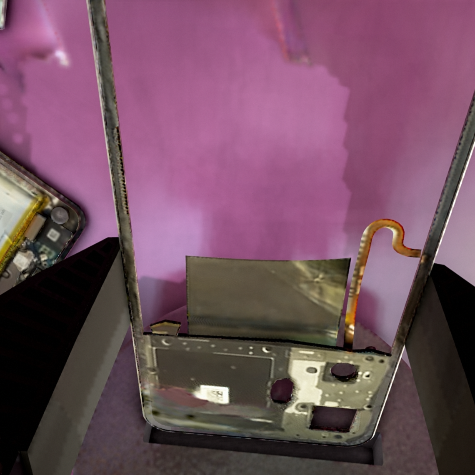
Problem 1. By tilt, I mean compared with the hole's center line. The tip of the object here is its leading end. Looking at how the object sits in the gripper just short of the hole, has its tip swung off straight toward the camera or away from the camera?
Its tip has swung 7.3° toward the camera.

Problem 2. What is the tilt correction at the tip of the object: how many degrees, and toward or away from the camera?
7.3° away from the camera

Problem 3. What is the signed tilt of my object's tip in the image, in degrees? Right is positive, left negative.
1.5°

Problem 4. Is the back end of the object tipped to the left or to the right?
left

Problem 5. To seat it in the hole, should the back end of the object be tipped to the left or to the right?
right

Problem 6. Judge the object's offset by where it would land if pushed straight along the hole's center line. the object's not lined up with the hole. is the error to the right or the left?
to the left

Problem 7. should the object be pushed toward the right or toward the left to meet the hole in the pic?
toward the right
